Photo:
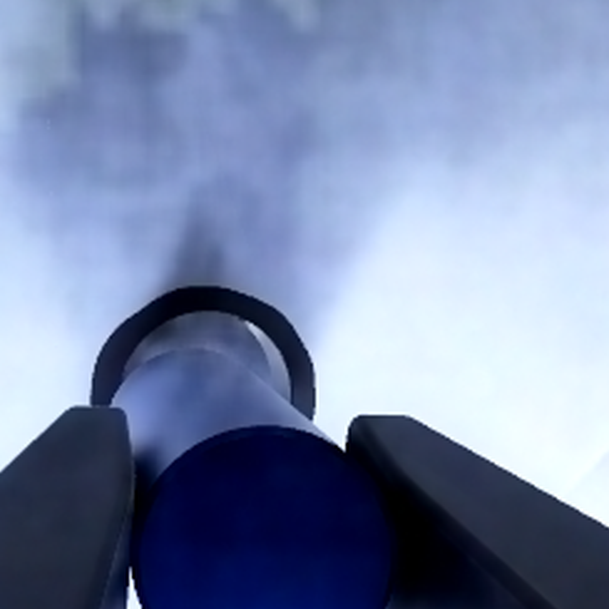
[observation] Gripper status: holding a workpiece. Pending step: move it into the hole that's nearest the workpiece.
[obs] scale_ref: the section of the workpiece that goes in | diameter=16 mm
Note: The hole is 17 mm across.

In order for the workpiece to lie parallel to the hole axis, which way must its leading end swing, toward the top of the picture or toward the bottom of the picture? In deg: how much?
1° up

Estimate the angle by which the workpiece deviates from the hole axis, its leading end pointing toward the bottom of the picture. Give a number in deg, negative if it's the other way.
1

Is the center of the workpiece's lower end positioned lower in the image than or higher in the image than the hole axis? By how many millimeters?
2.4 mm lower

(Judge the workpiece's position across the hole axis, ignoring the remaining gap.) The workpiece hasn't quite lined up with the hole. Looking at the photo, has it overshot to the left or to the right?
It has overshot to the left.

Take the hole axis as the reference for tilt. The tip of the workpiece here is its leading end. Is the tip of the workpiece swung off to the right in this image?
Yes.

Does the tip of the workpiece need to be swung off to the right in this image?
No.

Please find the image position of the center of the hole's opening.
[206, 400]

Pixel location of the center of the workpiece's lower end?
[191, 434]

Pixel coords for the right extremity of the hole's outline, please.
[294, 398]

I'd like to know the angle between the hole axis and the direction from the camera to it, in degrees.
15

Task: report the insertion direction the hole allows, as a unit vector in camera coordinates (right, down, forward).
[-0.10, -0.12, 0.99]

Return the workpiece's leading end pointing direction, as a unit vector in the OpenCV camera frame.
[0.02, -0.10, 0.99]

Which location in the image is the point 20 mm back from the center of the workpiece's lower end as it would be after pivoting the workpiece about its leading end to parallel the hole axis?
[243, 474]

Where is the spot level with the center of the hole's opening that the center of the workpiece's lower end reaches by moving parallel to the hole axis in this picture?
[180, 425]

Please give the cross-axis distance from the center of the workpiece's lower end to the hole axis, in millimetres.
3.5
